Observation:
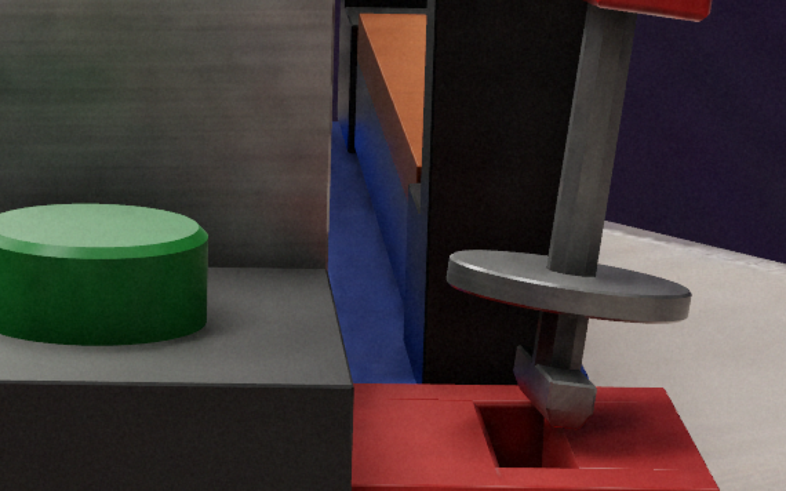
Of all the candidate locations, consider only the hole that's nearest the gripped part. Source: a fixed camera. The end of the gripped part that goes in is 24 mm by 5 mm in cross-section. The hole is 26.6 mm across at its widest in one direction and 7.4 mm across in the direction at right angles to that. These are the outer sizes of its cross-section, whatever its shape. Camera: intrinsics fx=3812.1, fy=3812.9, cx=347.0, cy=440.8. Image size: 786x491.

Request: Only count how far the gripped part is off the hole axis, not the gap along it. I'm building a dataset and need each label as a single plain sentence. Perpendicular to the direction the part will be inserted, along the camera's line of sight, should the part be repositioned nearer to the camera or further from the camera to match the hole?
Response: It should be repositioned nearer to the camera.
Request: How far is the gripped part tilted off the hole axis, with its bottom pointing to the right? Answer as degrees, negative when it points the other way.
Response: -6
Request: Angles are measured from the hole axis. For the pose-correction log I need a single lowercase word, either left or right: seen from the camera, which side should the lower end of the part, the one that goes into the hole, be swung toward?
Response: right
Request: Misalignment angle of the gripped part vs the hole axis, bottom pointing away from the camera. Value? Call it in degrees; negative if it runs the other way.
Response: -6
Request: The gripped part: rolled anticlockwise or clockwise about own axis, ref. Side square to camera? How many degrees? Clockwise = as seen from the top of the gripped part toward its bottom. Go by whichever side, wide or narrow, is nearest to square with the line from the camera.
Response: Anticlockwise, 10°
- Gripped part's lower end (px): [549, 410]
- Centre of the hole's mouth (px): [524, 433]
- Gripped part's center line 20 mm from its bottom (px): [578, 226]
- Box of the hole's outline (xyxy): [476, 401, 574, 467]
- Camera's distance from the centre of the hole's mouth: 40.6 cm
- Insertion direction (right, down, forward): [-0.03, 0.97, 0.26]
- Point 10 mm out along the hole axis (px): [527, 341]
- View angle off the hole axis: 75°
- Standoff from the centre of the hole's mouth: 2 mm
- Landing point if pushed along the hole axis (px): [548, 429]
